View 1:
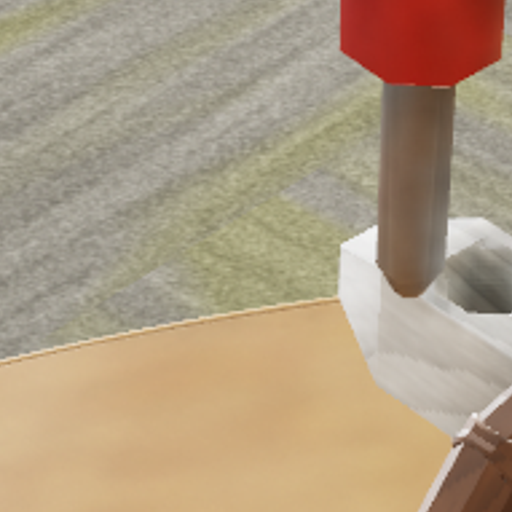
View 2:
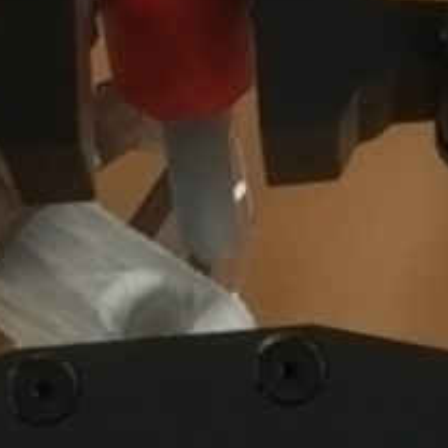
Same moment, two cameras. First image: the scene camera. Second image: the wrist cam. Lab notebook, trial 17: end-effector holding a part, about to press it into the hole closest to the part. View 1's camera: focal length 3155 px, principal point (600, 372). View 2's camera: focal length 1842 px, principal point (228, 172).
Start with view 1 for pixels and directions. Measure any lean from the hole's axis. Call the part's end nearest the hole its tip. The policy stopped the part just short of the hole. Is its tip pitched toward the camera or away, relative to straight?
Its tip is pitched away from the camera.
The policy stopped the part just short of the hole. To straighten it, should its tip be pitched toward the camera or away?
Its tip should be pitched toward the camera.
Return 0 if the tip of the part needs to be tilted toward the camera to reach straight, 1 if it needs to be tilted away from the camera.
0
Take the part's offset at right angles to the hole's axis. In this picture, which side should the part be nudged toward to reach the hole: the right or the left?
It should be nudged toward the right.
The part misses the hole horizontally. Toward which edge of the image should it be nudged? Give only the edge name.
right
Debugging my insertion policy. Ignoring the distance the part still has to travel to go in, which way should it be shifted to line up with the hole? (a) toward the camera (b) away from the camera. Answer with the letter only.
b
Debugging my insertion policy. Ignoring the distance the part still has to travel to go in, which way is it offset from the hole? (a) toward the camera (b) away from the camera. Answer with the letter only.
a
